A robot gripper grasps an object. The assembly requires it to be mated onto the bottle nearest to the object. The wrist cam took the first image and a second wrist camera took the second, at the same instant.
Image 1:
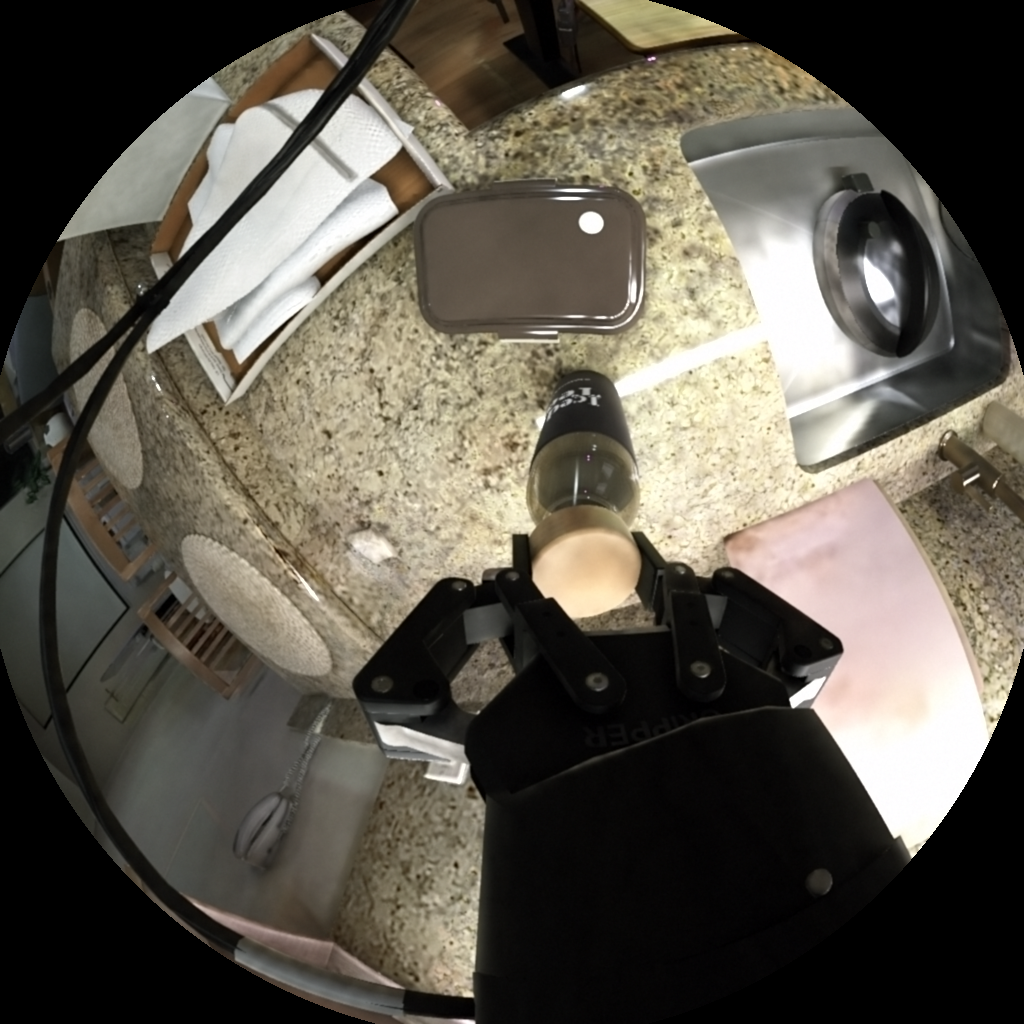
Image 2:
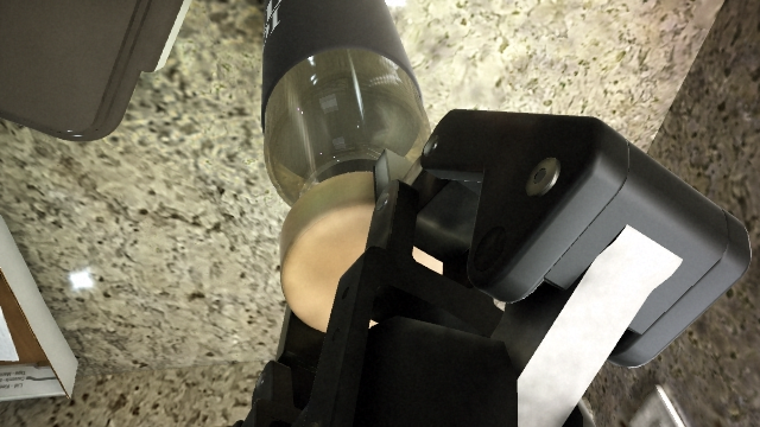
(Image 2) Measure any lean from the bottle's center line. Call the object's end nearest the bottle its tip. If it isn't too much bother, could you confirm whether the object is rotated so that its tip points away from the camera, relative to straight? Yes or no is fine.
Yes
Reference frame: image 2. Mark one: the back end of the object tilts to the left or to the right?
right
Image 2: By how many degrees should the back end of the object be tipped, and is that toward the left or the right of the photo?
4°, toward the left.
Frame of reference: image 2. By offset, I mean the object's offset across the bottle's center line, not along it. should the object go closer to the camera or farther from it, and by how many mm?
farther from the camera, 1 mm
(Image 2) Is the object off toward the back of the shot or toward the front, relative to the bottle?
Toward the front
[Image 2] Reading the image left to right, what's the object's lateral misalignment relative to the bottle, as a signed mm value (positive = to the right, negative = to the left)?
-2 mm
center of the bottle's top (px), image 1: (581, 529)
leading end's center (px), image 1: (578, 549)
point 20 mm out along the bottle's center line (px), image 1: (579, 554)
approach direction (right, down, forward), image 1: [0.19, -0.57, 0.80]
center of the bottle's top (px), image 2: (357, 201)
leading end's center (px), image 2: (356, 238)
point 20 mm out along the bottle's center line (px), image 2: (364, 241)
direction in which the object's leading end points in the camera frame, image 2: [-0.19, -0.50, 0.84]
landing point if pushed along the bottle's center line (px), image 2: (350, 200)
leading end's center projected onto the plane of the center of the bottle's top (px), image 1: (580, 525)
